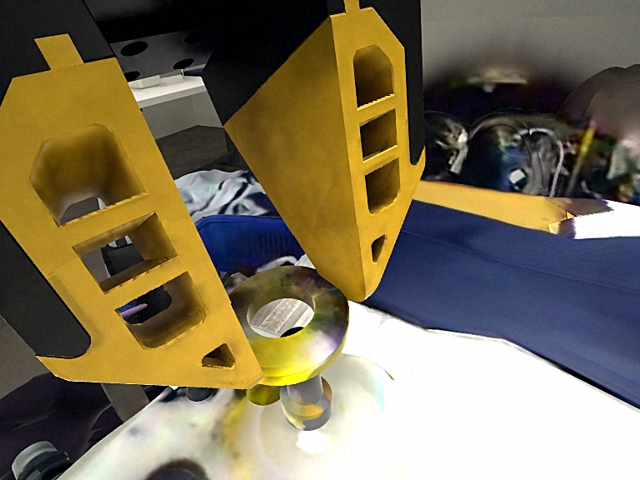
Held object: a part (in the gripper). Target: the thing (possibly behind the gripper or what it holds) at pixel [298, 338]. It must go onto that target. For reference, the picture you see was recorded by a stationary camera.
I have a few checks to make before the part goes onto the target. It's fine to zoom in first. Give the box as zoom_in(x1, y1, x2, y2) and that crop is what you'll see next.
zoom_in(180, 270, 370, 460)
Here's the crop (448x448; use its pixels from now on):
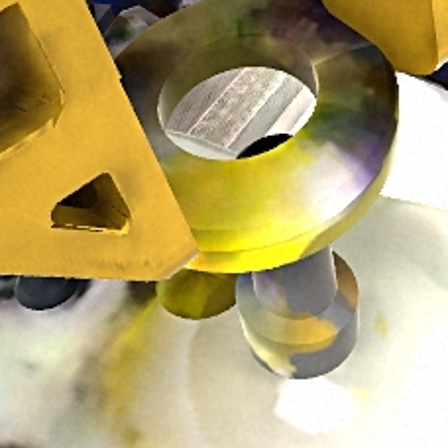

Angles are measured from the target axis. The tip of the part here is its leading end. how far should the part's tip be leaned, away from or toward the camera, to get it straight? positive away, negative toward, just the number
-5°

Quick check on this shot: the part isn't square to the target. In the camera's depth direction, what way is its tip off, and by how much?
Away from the camera, 5°

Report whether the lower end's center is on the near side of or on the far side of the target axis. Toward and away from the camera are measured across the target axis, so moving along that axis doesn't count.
far side

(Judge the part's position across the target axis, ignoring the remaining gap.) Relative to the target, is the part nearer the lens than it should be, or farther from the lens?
Farther

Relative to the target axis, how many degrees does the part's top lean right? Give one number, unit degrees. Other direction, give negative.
-3
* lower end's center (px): (248, 125)
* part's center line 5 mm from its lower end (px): (241, 94)
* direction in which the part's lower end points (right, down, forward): [0.08, 0.80, 0.59]

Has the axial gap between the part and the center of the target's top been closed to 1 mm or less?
no
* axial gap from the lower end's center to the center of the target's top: 0.54 cm
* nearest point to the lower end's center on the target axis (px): (276, 127)
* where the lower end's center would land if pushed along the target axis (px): (252, 159)
